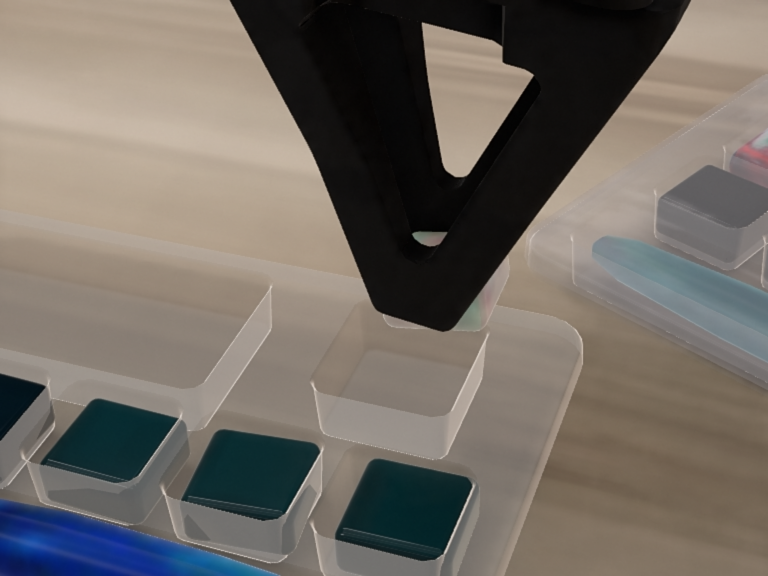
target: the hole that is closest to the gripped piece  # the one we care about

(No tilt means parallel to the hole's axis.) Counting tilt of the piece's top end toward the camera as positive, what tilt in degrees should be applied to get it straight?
7.5°

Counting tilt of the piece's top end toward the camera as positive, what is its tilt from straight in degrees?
-7.5°

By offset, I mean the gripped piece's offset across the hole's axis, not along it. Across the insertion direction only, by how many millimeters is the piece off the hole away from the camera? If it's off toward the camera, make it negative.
-3.8 mm

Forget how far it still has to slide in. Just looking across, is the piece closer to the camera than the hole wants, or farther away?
closer

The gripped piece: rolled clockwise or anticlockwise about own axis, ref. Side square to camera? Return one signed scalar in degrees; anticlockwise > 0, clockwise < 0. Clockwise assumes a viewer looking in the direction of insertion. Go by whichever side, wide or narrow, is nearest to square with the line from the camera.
-19.4

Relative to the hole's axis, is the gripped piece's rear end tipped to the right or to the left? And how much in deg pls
Left, 6.5 deg

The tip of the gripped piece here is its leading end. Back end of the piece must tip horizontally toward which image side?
Right

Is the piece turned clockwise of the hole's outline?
No.

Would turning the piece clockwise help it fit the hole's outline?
Yes.

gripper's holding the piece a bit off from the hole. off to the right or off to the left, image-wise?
to the right

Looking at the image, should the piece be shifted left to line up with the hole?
Yes
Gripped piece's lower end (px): (449, 304)
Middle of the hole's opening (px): (401, 354)
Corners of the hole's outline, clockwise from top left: (362, 296), (493, 322), (446, 419), (305, 388)
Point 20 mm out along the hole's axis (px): (399, 268)
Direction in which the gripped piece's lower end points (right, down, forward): [0.14, 0.86, 0.49]
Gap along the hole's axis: 14.8 mm
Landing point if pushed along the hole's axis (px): (449, 366)
